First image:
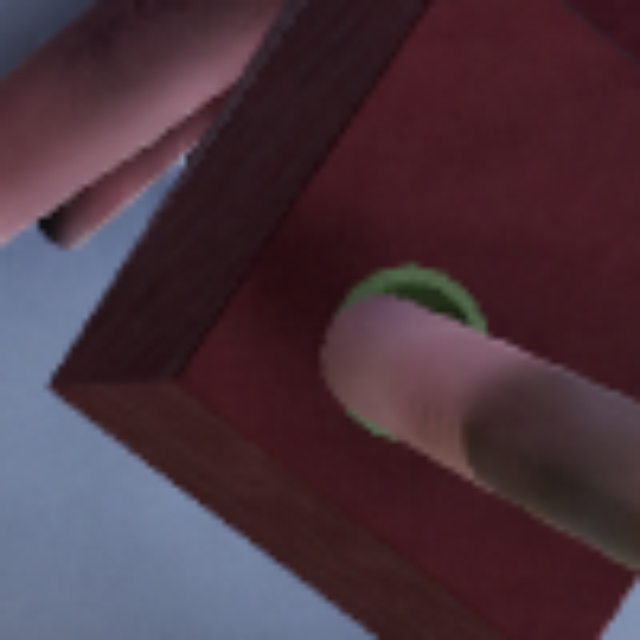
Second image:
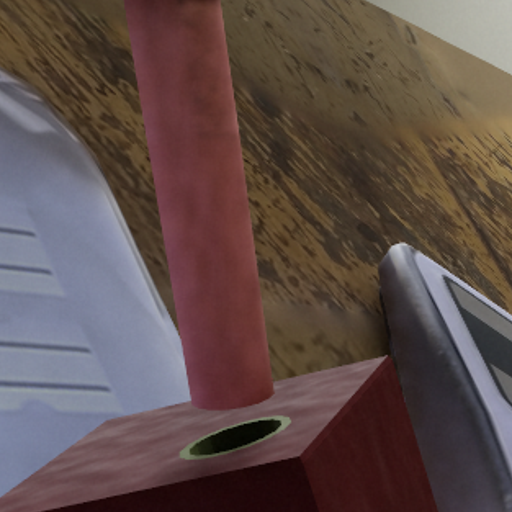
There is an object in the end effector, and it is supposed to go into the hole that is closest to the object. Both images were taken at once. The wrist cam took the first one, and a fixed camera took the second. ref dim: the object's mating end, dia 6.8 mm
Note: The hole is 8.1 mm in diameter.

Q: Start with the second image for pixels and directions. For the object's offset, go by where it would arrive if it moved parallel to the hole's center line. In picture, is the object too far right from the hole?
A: Yes
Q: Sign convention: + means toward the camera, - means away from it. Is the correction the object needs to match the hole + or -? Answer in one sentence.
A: The correction is -.
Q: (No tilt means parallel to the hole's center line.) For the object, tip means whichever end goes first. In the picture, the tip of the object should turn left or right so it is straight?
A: right
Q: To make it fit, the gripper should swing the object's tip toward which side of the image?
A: Right
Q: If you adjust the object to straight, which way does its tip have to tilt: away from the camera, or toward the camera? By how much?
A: Toward the camera, 6 degrees
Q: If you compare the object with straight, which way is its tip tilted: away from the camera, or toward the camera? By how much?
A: Away from the camera, 6 degrees
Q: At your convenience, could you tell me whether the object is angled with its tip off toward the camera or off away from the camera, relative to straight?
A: Away
